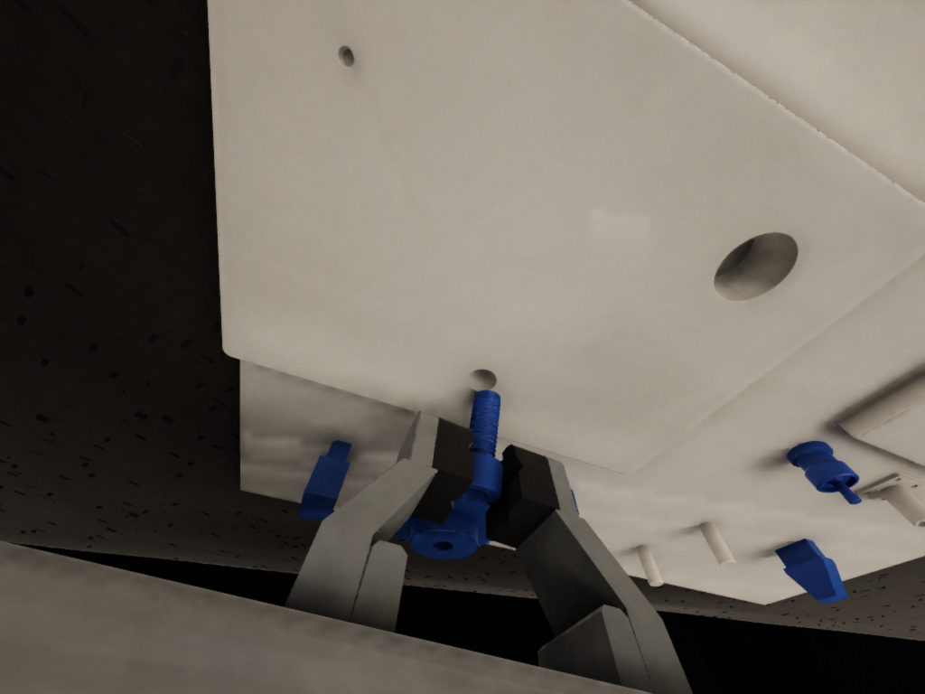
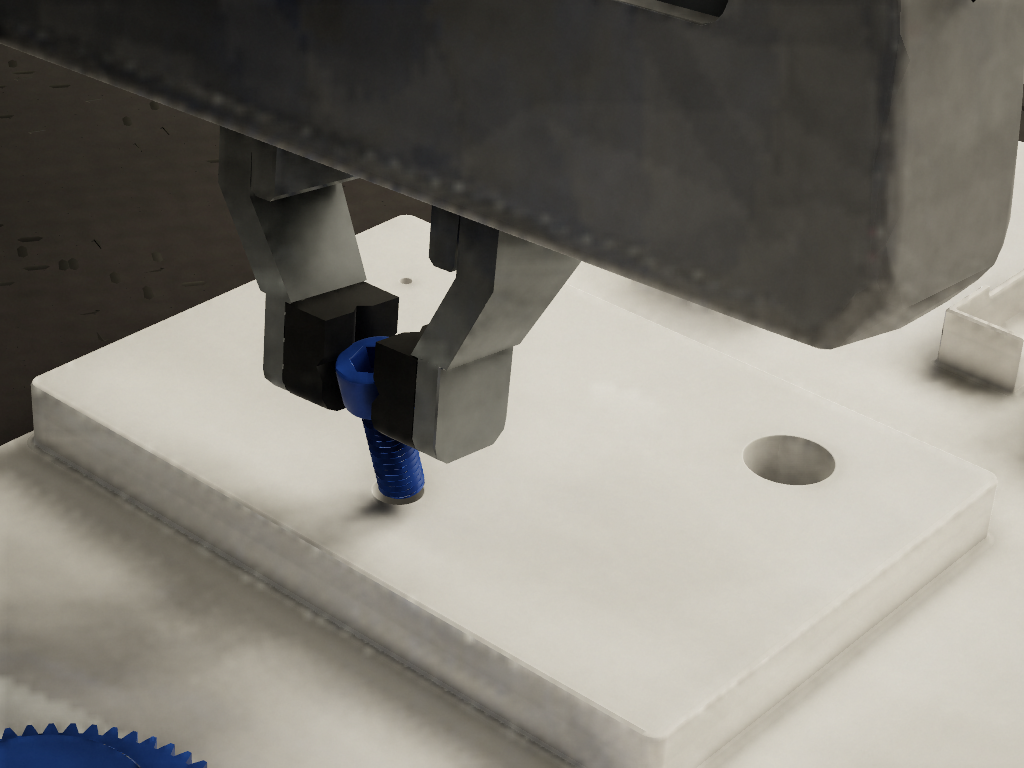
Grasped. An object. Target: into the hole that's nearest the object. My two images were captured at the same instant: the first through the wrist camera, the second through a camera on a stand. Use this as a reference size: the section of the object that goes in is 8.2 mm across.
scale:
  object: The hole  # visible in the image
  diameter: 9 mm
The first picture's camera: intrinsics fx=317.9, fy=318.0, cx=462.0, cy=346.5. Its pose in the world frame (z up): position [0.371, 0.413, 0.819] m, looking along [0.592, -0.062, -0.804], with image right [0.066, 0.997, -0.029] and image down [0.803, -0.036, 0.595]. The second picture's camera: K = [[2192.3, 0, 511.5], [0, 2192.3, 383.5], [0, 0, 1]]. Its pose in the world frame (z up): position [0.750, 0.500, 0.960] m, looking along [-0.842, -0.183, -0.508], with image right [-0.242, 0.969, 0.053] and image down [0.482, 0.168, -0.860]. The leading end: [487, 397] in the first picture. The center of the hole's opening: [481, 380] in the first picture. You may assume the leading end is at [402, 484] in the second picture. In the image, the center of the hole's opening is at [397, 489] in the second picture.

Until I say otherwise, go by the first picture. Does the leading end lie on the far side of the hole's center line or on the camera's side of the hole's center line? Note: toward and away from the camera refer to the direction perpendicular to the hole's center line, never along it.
Far side

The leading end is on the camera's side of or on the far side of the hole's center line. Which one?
Far side

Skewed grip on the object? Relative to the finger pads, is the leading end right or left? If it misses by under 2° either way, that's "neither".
neither

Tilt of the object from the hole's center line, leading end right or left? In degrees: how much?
Right, 9°

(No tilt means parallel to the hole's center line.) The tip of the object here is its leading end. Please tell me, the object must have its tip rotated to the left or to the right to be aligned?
To the left.

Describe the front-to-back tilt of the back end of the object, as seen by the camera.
Leaning away from the camera
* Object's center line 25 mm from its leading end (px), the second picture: [376, 374]
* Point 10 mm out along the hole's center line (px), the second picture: [399, 441]
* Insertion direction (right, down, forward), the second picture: [-0.05, 0.86, 0.51]
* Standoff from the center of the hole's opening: 3.7 mm
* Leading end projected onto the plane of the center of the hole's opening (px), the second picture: [401, 502]
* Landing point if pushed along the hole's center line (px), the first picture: [487, 389]

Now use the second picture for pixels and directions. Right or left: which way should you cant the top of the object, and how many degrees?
Right, 11 degrees

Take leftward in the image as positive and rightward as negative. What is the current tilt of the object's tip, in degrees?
-11°
